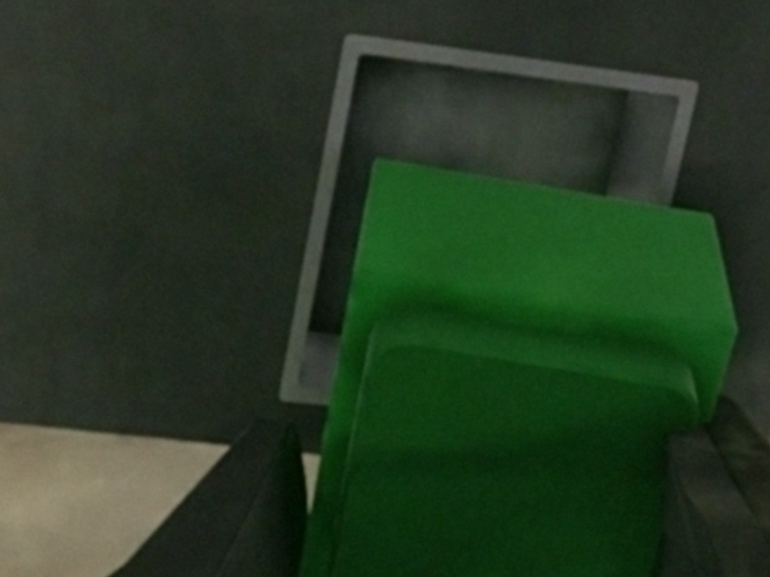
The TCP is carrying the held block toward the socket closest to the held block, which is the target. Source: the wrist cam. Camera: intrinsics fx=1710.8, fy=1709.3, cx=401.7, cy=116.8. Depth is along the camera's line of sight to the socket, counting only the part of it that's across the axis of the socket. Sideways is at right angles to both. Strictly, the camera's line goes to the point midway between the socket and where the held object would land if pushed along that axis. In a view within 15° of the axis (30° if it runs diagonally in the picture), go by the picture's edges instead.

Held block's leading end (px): (508, 336)
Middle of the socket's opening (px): (487, 242)
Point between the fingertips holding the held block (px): (493, 385)
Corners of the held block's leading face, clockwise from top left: (375, 151), (712, 209), (629, 505), (320, 453)
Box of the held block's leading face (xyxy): [320, 151, 712, 505]
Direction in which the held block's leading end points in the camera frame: [0.04, -0.42, 0.91]
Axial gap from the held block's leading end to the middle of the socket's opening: 8.2 mm
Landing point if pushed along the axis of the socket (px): (489, 303)

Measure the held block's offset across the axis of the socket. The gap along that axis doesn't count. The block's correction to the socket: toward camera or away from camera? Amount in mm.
Toward camera, 5.5 mm.

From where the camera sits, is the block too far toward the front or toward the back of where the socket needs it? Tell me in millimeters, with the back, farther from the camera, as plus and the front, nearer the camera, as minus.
+5.5 mm

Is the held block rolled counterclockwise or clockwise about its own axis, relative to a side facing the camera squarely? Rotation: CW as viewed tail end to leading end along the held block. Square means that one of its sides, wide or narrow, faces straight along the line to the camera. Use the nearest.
Clockwise

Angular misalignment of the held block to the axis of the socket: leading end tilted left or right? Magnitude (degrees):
15° right

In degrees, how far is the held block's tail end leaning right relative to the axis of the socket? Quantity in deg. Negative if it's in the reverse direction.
-15

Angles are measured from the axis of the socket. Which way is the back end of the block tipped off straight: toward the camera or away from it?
The back end is tipped away from the camera.

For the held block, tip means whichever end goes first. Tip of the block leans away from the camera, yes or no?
No

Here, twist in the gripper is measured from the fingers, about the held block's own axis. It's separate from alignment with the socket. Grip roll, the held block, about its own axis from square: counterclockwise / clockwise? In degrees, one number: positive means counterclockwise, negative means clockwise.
-13

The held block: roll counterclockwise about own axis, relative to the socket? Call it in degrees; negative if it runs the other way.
2

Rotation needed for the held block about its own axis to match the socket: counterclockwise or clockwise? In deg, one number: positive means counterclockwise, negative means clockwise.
-2
